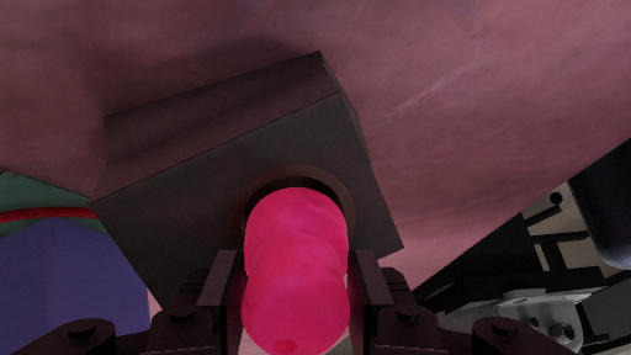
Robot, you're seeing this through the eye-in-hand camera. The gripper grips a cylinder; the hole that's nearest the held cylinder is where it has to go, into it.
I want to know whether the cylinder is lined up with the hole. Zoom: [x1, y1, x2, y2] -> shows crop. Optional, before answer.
[160, 115, 400, 355]
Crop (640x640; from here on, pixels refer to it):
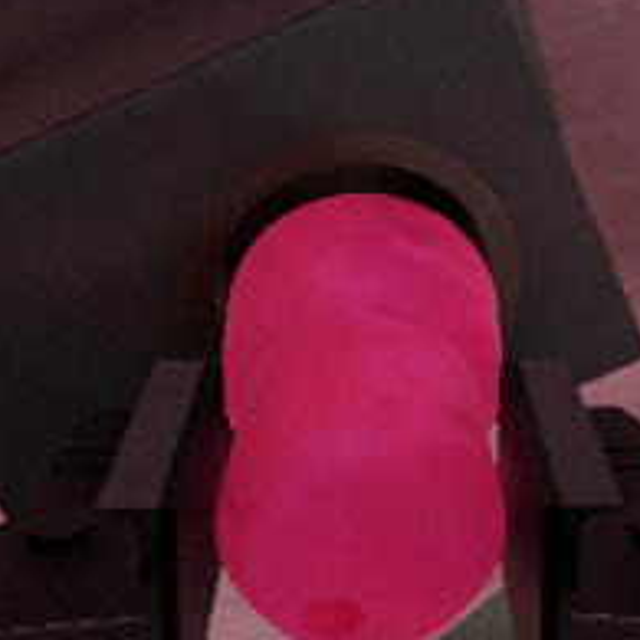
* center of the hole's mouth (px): (354, 288)
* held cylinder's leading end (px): (363, 306)
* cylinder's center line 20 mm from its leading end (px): (362, 396)
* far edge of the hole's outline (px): (379, 401)
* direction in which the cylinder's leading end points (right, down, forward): [-0.03, -0.42, 0.91]
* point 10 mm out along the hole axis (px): (363, 328)
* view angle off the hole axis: 30°
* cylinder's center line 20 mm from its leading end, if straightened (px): (382, 395)
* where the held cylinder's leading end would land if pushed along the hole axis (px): (356, 276)
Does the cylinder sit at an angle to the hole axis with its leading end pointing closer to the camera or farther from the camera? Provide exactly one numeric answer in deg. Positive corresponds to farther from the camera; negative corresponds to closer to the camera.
+1
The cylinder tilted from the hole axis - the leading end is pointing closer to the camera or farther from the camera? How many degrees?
1° farther
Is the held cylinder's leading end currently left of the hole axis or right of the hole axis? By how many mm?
0.5 mm right
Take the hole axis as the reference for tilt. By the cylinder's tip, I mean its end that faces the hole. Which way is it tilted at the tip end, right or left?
right
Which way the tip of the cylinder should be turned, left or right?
It should be turned to the left.
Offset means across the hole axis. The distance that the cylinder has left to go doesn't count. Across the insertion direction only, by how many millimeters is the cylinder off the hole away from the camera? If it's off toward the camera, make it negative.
-1.7 mm
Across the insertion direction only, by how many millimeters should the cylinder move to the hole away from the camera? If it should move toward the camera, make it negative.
+1.7 mm
